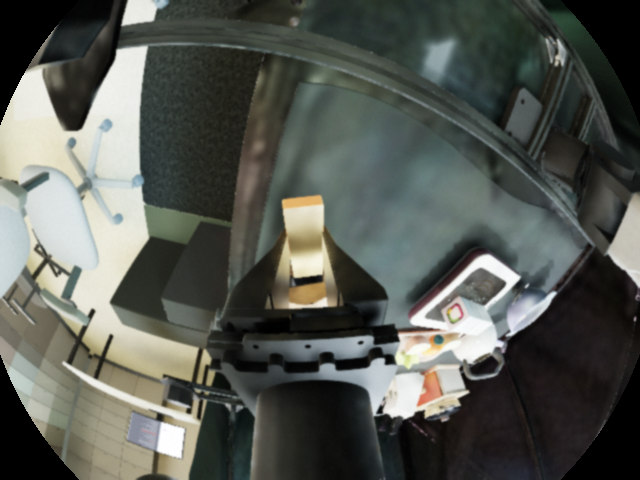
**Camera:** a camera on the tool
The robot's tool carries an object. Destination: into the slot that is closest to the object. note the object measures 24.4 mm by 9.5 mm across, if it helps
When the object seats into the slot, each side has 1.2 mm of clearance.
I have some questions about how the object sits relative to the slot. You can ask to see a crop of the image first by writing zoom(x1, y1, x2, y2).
zoom(230, 170, 370, 310)
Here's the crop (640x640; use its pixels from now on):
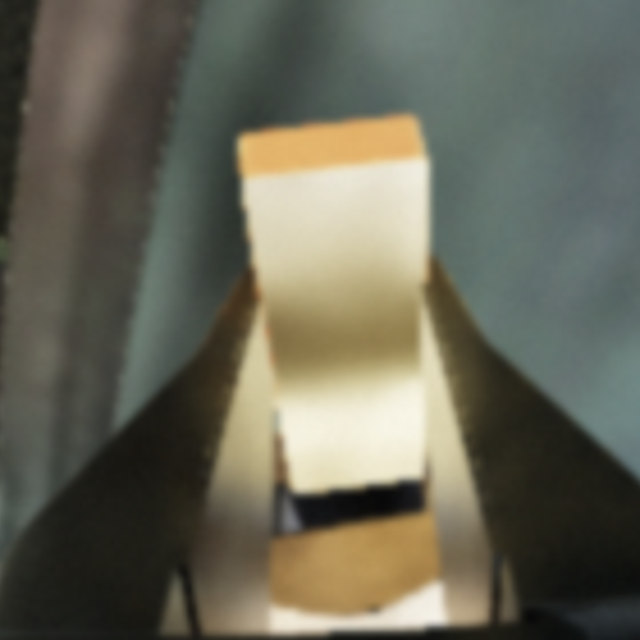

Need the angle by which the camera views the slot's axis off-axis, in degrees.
44

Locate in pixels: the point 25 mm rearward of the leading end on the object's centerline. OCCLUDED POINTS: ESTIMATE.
[349, 381]

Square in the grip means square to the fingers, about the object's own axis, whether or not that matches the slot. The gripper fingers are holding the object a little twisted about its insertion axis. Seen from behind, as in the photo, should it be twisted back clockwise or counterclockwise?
Clockwise

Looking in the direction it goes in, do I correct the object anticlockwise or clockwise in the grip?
clockwise

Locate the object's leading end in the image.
[355, 465]

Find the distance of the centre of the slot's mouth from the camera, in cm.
19.9 cm

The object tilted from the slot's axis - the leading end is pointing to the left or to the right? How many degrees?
8° left

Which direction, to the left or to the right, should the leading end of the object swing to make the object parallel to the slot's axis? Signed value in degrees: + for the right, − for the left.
+8

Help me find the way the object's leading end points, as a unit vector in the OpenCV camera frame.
[0.00, 0.66, 0.75]

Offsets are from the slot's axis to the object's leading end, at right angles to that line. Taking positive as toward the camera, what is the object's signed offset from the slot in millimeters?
-3.4 mm

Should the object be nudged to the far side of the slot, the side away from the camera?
No

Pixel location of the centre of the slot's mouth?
[352, 497]

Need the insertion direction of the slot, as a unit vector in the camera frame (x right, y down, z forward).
[0.19, 0.76, 0.62]

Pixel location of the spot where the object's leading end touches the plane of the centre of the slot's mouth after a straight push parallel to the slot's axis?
[361, 480]

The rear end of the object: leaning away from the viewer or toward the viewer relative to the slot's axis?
Toward

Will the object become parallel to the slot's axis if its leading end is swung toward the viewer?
Yes

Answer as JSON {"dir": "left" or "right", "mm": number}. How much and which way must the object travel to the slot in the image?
{"dir": "left", "mm": 2.6}

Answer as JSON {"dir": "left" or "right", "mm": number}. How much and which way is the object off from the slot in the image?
{"dir": "right", "mm": 2.6}

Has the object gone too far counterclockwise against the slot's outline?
Yes

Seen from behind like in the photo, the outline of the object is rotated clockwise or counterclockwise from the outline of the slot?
counterclockwise

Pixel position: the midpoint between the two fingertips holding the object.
[350, 292]

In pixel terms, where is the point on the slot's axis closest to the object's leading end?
[346, 482]

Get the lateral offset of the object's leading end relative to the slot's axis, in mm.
4.3
